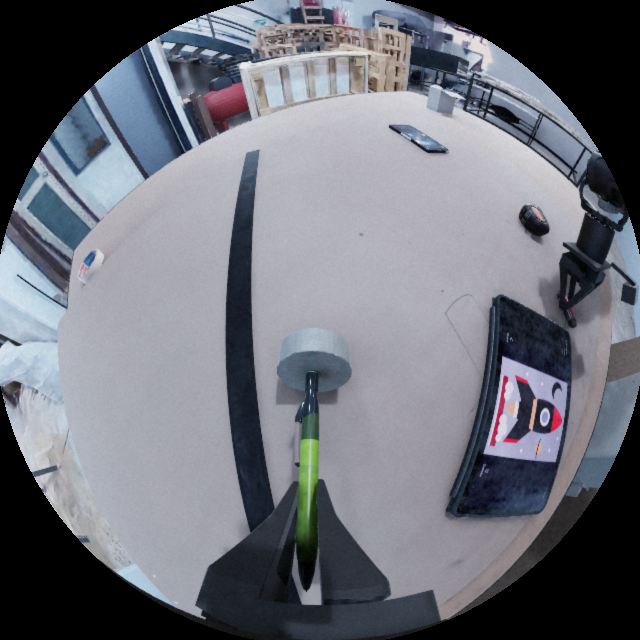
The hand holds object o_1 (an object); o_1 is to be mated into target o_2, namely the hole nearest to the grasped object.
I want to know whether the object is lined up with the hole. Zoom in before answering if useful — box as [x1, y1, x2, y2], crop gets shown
[260, 320, 360, 420]
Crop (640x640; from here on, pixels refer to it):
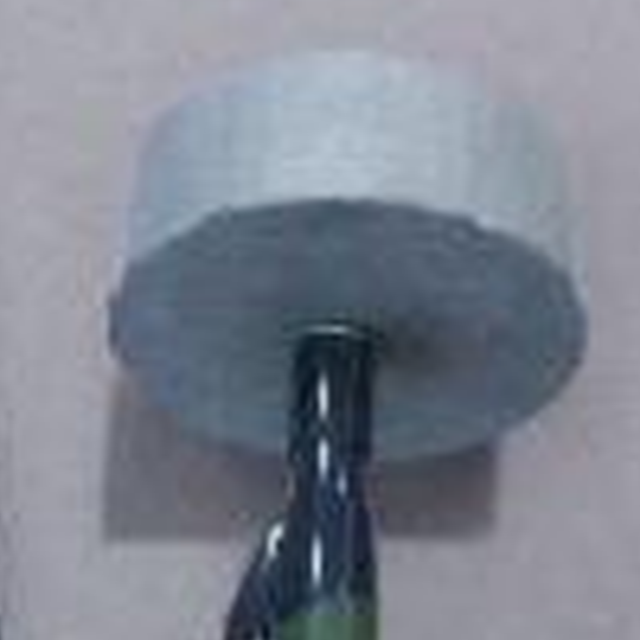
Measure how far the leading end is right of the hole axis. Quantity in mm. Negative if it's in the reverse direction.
-1.5
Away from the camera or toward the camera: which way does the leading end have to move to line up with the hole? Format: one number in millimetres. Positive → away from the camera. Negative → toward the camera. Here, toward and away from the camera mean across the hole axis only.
2.0
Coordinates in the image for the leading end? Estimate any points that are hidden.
(334, 339)
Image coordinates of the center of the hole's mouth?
(347, 349)
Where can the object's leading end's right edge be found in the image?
(369, 340)
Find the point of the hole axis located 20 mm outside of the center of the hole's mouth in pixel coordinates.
(342, 499)
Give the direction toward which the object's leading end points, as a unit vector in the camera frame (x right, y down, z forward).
[0.01, -0.69, 0.72]
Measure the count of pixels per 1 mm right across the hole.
8.6
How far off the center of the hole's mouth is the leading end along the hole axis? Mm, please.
0.1 mm
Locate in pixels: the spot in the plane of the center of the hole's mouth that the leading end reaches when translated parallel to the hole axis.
(334, 338)
